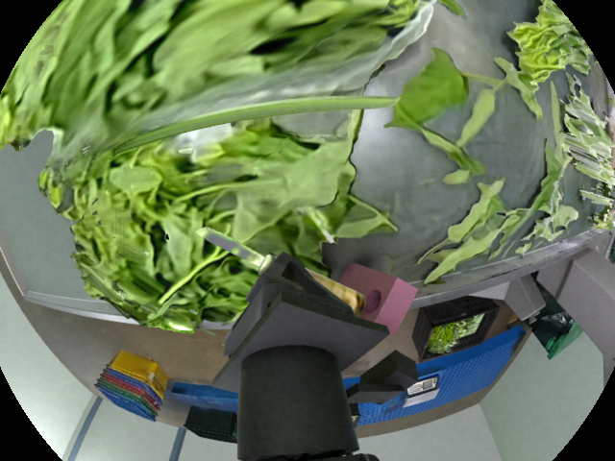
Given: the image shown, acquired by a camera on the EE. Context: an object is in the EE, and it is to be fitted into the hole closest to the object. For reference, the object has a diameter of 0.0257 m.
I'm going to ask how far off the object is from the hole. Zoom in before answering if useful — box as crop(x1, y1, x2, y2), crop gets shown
crop(260, 210, 420, 370)
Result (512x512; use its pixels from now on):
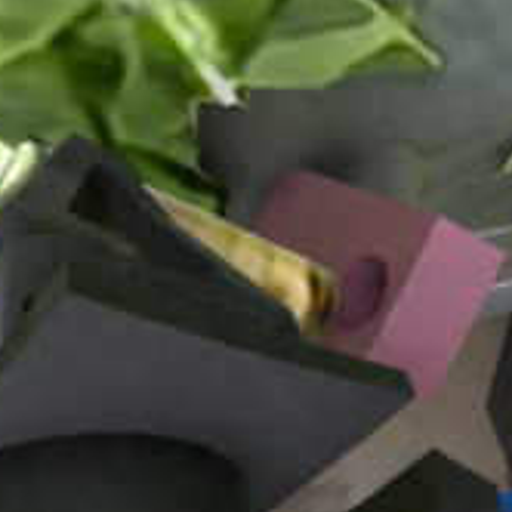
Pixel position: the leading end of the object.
(317, 310)
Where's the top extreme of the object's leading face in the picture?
(333, 275)
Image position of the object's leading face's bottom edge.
(300, 345)
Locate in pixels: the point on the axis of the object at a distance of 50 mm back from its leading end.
(176, 247)
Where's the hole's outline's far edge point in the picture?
(338, 284)
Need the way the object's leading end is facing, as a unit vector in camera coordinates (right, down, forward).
[0.87, 0.46, 0.19]
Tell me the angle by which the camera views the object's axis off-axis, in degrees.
59 degrees
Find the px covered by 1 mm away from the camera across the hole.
1.7
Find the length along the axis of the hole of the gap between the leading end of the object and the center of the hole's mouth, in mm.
15.1 mm
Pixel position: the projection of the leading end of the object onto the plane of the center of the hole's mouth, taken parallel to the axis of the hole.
(353, 326)
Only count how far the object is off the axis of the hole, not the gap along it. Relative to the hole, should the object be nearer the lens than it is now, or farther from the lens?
Farther
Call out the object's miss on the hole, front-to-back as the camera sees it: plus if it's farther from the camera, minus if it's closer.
-5.2 mm
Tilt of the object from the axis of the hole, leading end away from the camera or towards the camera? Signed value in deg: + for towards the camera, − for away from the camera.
1
